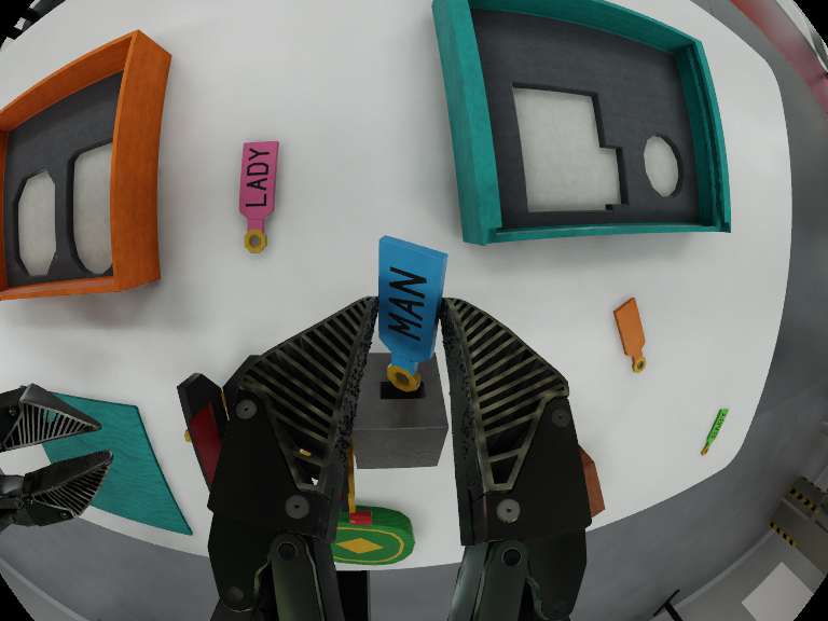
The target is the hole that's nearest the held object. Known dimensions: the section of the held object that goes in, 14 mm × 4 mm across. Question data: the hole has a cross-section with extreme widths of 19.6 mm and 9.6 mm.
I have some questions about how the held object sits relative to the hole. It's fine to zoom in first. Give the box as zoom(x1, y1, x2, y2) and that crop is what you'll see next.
zoom(360, 280, 500, 420)
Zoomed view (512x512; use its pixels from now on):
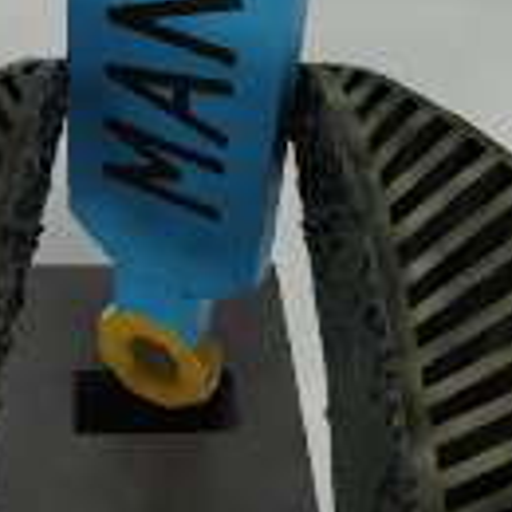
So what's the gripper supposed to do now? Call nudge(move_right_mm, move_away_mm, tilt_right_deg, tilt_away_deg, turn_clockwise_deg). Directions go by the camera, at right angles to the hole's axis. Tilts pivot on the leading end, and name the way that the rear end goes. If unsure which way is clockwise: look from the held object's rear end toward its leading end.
nudge(-0.3, -0.6, 0, -1, -33)
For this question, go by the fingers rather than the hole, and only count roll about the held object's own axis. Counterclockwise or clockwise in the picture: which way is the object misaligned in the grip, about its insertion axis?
clockwise
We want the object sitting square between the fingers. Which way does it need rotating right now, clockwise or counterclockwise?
It needs rotating counterclockwise, by 28°.
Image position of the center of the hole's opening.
[153, 401]
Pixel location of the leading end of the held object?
[156, 389]
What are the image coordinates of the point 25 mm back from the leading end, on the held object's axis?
[166, 239]
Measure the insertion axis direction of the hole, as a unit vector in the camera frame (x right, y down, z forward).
[-0.07, 0.77, 0.63]
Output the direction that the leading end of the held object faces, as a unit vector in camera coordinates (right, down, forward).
[-0.06, 0.78, 0.63]
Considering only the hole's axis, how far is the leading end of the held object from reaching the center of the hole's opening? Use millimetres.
2 mm
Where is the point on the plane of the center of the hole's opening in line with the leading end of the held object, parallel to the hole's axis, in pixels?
[155, 397]
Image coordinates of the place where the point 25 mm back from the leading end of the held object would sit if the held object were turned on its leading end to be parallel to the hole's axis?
[167, 241]
